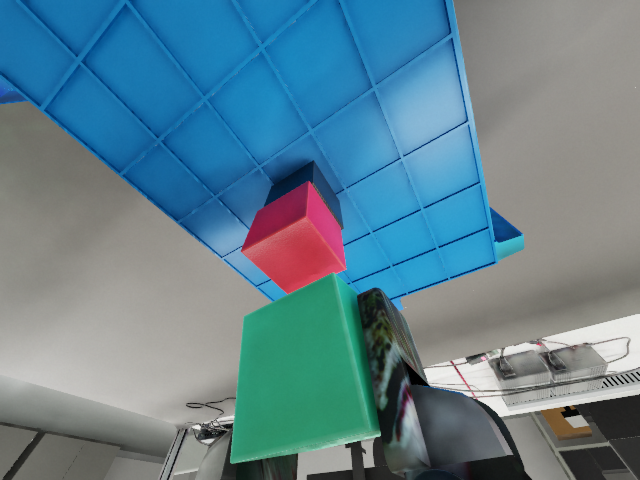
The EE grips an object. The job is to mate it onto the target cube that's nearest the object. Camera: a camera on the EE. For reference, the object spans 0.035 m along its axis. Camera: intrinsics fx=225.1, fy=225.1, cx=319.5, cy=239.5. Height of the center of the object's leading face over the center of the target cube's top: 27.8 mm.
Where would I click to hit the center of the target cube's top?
(295, 261)

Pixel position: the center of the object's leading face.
(315, 313)

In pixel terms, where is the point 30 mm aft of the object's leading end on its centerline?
(330, 419)

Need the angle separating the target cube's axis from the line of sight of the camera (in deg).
43°

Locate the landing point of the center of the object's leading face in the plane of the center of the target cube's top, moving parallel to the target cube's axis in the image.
(316, 259)

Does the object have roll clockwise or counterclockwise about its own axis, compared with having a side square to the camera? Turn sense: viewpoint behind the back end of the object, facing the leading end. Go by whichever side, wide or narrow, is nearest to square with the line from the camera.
Counterclockwise

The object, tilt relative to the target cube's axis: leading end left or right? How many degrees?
Left, 9°

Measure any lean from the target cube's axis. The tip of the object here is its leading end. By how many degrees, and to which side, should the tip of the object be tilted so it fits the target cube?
9° to the right

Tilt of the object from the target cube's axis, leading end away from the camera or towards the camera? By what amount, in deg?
Towards, 8°

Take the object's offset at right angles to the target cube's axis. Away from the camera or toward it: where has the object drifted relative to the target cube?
Toward it

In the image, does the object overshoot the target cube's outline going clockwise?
No.

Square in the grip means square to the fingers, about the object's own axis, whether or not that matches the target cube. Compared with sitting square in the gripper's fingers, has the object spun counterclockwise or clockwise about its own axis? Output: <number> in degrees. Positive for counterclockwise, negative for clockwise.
-1
